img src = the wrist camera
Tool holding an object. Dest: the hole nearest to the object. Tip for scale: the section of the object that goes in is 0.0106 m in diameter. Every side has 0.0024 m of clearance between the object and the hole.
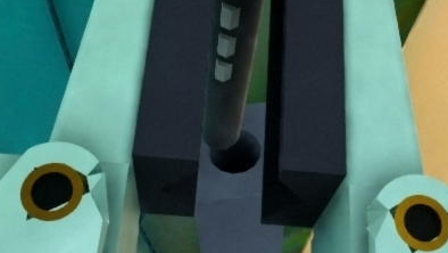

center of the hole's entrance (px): [234, 150]
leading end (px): [219, 134]
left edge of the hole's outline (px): [208, 152]
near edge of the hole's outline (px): [236, 173]
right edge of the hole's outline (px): [261, 149]
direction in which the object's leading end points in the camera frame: [-0.12, 0.52, 0.84]
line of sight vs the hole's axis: 32°
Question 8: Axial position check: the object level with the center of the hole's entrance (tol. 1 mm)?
no
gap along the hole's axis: 14.2 mm
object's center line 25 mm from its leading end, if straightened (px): [216, 76]
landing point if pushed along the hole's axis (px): [221, 162]
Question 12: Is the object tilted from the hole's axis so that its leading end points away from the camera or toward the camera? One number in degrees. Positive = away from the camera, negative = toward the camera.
6
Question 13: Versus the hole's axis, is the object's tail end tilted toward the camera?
yes
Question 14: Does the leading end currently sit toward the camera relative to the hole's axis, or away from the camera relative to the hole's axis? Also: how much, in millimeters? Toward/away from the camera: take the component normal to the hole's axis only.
3.7 mm toward
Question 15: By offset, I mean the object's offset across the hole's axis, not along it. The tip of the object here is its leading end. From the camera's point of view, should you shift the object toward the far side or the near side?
The far side
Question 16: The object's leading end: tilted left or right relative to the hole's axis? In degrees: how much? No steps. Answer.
5° left
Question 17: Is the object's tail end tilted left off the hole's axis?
no
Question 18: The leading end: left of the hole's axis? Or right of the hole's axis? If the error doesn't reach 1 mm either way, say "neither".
left
